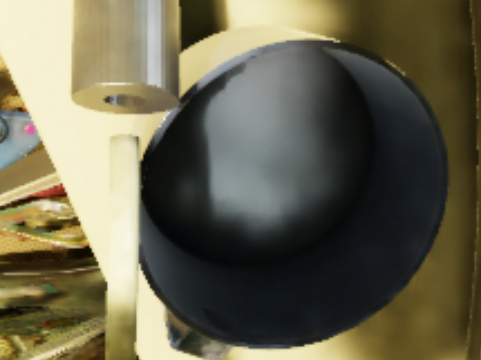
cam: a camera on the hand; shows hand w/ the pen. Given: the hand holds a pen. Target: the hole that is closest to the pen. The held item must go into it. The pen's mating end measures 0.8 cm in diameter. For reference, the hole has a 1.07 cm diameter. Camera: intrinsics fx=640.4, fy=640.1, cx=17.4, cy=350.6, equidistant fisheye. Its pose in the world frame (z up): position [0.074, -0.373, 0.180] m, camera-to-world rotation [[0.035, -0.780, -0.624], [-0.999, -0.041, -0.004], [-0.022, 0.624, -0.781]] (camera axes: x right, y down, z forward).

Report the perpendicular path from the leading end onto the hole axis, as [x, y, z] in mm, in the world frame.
[4.5, 1.3, 7.1]
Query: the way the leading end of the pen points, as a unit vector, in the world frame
[0.86, 0.03, -0.50]
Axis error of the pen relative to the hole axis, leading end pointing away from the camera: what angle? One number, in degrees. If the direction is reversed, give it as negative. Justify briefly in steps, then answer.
If it were straight, the pen would be seen about 77° from end-on
It's seen about 79° from end-on
Its tail end leans 79 - 77 = 2° away from the camera, so its leading end points towards the camera
Answer: -2
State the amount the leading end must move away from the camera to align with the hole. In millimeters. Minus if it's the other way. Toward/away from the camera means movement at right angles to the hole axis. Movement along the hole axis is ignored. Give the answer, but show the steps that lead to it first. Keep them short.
Leading end at (124, 136), hole at (125, 100)
Gap along the axis ≈ 7.5 mm
Pushed straight in, it lands at (125, 109)
Its miss has a component of 8.9 px away from the camera
Scale that way ≈ 1.05 px/mm
Offset = 8.9 / 1.05 = 8.5 mm
Answer: -8.5
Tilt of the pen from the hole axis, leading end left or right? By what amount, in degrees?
1 deg left
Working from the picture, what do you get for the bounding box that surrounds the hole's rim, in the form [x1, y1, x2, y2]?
[103, 94, 146, 106]
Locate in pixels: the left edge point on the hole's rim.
(103, 100)
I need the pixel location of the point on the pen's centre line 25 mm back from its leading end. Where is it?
(123, 231)
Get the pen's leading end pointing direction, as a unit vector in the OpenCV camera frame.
[0.01, -0.99, -0.15]
